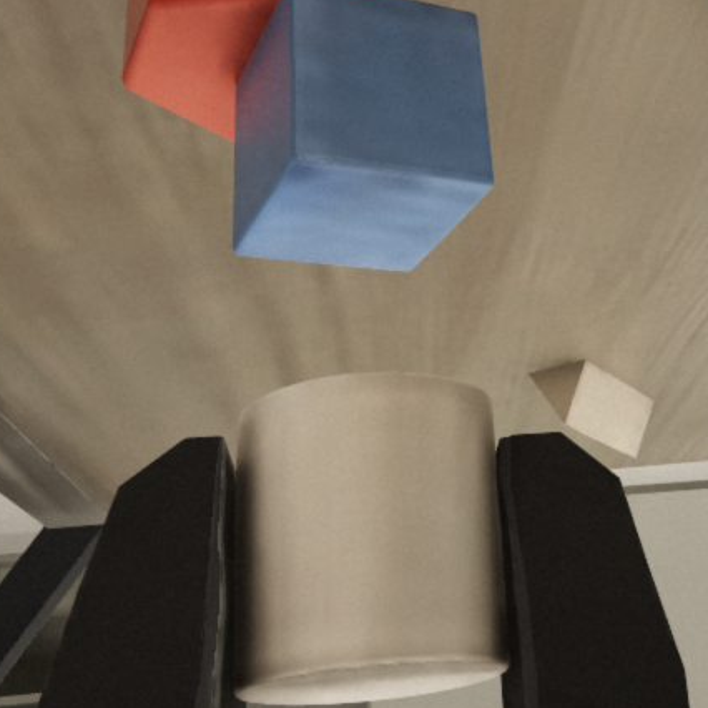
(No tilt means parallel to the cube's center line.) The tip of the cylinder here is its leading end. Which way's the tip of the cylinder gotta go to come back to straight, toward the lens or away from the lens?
Toward

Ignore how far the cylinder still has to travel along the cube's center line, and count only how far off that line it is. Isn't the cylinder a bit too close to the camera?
Yes

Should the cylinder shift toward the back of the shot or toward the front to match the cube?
Toward the back

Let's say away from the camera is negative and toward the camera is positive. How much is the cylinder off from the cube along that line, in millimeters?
+13.0 mm
